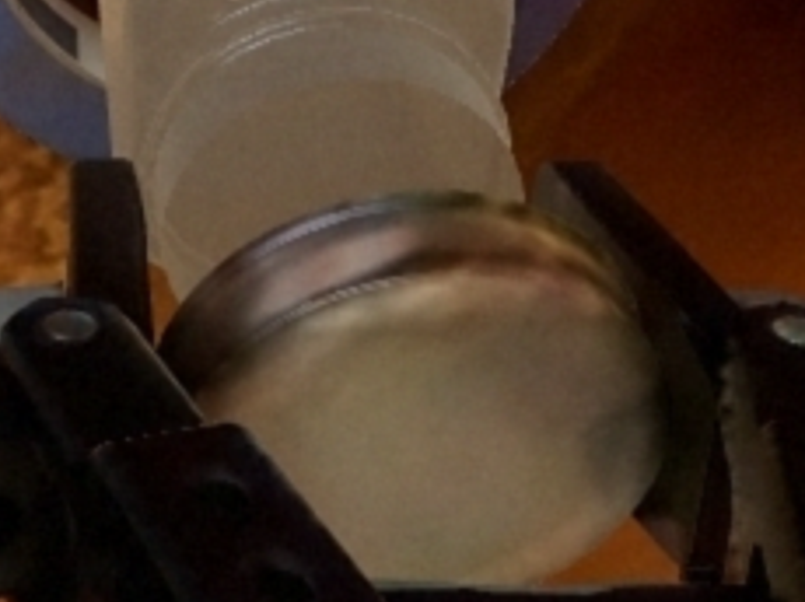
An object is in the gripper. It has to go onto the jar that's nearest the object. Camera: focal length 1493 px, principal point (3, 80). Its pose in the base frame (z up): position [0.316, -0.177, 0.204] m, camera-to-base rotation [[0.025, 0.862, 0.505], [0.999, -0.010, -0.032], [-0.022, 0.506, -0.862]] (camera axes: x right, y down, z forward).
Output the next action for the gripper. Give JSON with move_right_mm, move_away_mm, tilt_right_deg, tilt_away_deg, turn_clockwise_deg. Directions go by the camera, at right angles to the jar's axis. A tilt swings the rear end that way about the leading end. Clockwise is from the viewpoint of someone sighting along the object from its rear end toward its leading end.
{"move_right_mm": -0.5, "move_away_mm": -5.4, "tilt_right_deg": -1, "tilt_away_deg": -4, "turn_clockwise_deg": 0}
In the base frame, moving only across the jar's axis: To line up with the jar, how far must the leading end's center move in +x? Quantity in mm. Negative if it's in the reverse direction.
-5.0
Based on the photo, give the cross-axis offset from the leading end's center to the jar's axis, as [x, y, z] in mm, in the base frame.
[-5.0, -2.2, 0.0]
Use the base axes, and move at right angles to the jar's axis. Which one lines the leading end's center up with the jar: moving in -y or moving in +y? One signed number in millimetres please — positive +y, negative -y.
-2.2
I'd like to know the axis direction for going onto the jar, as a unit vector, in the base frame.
[0.00, 0.00, -1.00]
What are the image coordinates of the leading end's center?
(389, 377)
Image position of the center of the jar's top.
(342, 235)
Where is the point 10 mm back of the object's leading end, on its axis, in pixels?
(415, 459)
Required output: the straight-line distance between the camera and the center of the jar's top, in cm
15.5 cm
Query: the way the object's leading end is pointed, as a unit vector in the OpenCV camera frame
[-0.01, -0.56, 0.83]
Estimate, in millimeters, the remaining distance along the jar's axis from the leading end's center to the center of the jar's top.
15.6 mm
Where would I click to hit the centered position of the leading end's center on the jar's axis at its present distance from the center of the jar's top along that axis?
(371, 336)
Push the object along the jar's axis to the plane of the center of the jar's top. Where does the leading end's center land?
(358, 274)
